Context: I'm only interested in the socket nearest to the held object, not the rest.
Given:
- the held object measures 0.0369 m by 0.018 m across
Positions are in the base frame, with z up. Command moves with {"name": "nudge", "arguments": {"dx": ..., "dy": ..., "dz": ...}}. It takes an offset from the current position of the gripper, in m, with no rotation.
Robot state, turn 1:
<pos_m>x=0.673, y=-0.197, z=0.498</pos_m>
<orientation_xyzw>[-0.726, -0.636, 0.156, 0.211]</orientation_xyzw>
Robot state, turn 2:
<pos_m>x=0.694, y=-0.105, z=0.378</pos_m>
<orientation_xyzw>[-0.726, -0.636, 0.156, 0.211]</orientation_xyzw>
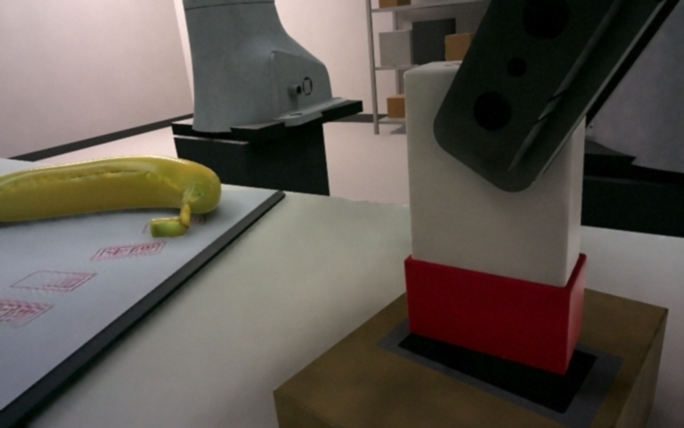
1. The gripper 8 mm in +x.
{"name": "nudge", "arguments": {"dx": 0.008, "dy": 0.000, "dz": 0.000}}
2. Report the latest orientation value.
[-0.726, -0.636, 0.156, 0.211]
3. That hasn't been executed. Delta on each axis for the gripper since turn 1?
x=0.021, y=0.092, z=-0.120
